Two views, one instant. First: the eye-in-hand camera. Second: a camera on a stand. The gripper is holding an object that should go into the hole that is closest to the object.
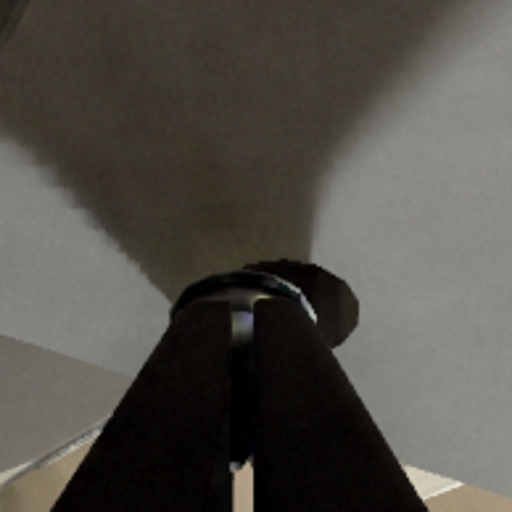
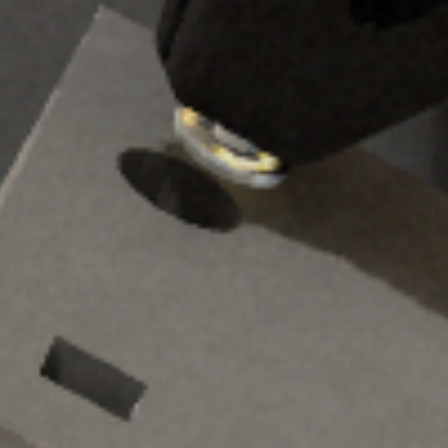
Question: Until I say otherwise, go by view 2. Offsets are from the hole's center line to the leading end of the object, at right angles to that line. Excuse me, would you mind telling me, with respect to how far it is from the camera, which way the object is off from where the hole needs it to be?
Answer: Too far from the camera

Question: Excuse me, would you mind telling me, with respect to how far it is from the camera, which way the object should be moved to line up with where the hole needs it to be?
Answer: Nearer the camera
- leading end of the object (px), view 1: [243, 306]
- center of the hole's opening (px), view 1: [282, 311]
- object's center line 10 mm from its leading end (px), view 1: [236, 429]
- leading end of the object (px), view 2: [222, 159]
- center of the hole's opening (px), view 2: [180, 190]
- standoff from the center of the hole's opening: 2.4 mm
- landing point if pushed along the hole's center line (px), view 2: [209, 184]
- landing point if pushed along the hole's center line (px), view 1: [244, 279]
